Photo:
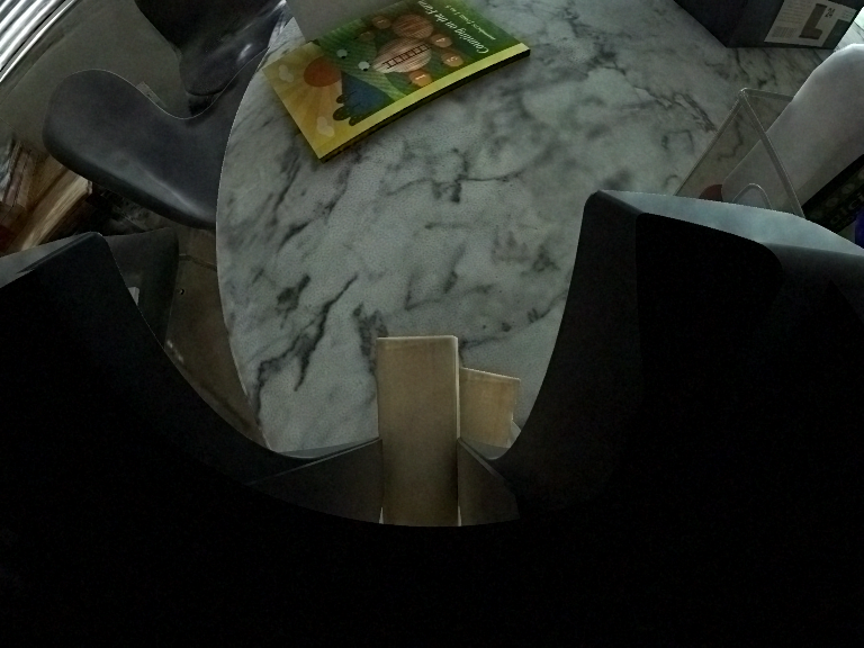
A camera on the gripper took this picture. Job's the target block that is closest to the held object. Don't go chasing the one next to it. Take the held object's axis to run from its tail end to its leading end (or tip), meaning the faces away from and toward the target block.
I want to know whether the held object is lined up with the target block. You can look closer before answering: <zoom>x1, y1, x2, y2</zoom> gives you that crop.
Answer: <zoom>210, 178, 680, 648</zoom>
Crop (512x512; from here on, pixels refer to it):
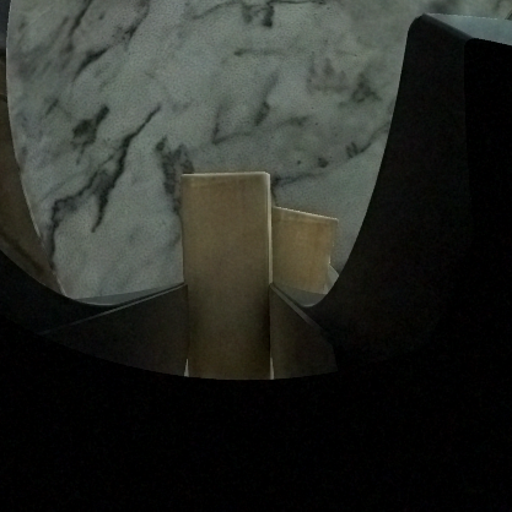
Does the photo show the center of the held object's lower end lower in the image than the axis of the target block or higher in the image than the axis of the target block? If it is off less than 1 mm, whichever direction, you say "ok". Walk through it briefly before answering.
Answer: Leading end at (233, 295), target block at (281, 316)
Gap along the axis ≈ 18.5 mm
Pushed straight on, it lands at (242, 291)
Its miss has a component of 24.3 px up in the image
Scale that way ≈ 2.78 px/mm
Offset = 24.3 / 2.78 = 8.7 mm
=> Higher
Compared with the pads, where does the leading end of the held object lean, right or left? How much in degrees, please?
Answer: 6 degrees right
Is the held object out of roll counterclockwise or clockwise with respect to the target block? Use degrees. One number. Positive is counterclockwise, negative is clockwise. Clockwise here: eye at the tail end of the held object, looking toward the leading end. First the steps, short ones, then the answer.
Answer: Across its leading end, its midline runs from (195, 294) to (273, 295)
Matched to the target block, that would run from (196, 285) to (272, 303)
So it's rolled about 13° counterclockwise
=> 13
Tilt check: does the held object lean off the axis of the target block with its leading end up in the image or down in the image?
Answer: Up
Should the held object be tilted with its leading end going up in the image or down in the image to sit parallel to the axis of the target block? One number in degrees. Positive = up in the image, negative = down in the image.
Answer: -10
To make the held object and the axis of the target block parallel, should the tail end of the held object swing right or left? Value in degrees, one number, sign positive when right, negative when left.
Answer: 0
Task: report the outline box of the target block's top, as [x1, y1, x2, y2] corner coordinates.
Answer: [222, 204, 340, 421]
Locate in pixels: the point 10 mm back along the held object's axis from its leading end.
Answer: (228, 303)
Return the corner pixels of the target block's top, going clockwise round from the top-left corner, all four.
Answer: (271, 204), (340, 218), (290, 421), (222, 405)
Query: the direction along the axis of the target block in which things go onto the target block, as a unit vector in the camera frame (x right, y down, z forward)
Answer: [0.14, 0.24, 0.96]
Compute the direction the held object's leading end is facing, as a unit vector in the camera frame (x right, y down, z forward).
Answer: [0.13, 0.07, 0.99]
